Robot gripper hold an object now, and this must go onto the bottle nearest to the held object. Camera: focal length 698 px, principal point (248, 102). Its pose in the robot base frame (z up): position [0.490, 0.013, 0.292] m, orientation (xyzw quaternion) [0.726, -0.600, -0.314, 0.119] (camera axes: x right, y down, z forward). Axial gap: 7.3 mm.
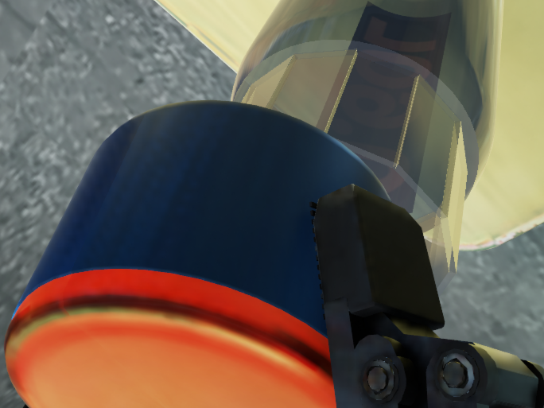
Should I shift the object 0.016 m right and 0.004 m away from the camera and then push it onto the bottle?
Not yet. Swing the object's tail end 7° left and 3° toward the camera, pivoting on its leading end. Then make that move, and slide it straight on.
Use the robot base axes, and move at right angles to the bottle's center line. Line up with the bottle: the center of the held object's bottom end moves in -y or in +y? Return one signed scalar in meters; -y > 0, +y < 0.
0.015
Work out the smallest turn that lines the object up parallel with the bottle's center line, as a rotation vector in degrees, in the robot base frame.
[-6, 4, 0]
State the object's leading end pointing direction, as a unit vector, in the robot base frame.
[0.06, 0.11, -0.99]
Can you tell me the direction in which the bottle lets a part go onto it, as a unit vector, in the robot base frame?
[0.00, 0.00, -1.00]
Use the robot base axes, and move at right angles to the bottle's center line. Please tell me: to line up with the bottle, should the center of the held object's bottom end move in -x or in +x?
-x
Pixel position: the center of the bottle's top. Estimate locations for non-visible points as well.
(315, 240)
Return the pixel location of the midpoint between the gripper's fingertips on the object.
(209, 267)
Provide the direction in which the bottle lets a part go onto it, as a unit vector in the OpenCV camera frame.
[0.31, -0.55, 0.77]
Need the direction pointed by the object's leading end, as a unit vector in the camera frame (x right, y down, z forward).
[0.22, -0.62, 0.75]
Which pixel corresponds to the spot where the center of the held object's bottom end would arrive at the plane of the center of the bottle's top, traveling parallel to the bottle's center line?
(251, 198)
